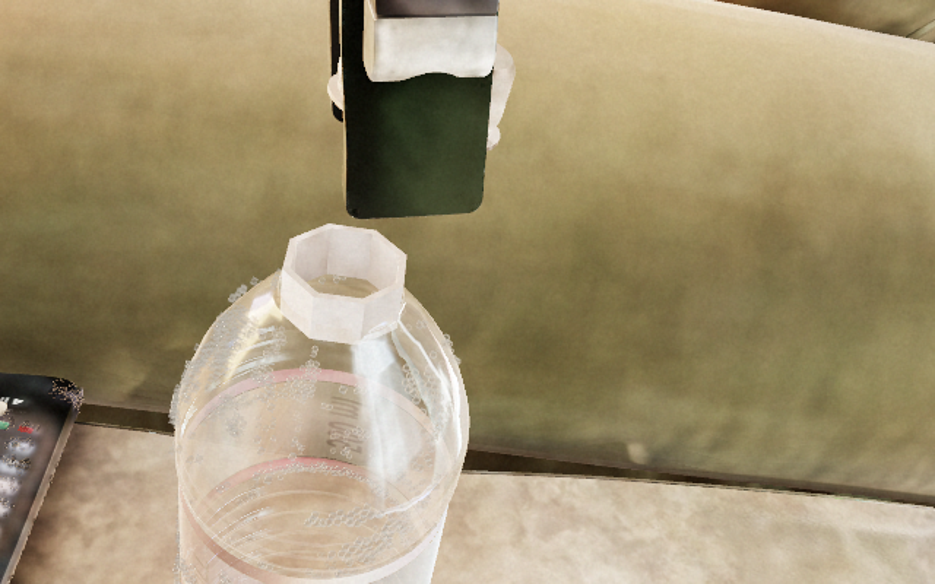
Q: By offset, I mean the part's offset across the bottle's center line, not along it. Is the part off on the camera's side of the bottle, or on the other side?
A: the camera's side
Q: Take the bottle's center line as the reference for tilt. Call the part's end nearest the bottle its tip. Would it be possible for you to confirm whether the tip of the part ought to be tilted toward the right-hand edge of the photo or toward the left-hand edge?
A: It ought to be tilted toward the right-hand edge.
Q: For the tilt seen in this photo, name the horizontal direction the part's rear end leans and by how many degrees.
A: Right, 9°
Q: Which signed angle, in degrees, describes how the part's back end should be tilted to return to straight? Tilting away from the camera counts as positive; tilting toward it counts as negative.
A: -10°
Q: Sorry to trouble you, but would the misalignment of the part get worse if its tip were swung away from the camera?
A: No
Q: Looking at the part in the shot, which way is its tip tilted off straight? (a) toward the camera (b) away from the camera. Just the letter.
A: a
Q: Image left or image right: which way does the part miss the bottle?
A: Image right
